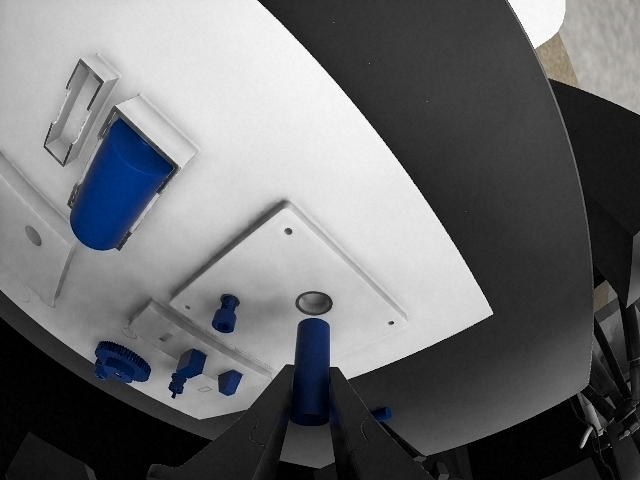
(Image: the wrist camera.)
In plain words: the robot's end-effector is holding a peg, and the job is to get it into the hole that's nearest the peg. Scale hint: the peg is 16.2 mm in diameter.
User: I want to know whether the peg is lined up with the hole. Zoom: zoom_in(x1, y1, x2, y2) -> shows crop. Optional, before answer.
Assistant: zoom_in(160, 230, 400, 470)
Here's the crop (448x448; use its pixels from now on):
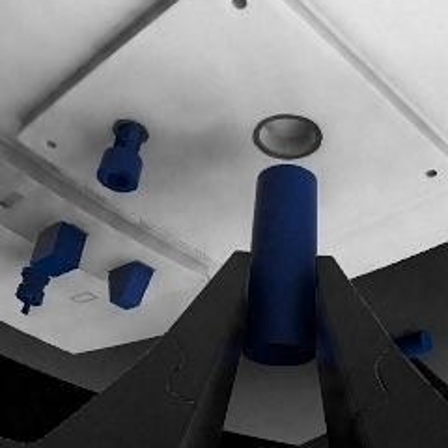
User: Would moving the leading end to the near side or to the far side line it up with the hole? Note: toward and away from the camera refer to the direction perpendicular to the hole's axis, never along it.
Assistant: Far side
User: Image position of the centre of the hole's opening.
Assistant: (287,137)
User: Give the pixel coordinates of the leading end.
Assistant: (287,180)
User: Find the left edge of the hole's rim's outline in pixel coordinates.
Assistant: (259,136)
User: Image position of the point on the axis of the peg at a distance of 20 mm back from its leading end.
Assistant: (283,245)
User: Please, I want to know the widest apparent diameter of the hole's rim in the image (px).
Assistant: 56
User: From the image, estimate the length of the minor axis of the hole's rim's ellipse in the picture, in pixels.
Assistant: 36
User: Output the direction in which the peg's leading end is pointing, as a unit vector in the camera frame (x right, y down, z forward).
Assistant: [0.03, -0.61, 0.79]
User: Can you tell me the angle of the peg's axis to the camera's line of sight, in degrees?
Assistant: 54.2
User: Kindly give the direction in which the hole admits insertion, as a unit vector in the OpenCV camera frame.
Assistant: [0.02, -0.60, 0.80]
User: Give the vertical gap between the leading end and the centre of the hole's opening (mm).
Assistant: 21.7
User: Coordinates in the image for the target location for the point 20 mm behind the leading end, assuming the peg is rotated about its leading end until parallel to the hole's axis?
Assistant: (284,245)
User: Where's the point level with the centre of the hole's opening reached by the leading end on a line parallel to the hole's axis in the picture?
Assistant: (289,121)
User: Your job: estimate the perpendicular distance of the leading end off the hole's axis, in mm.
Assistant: 7.4
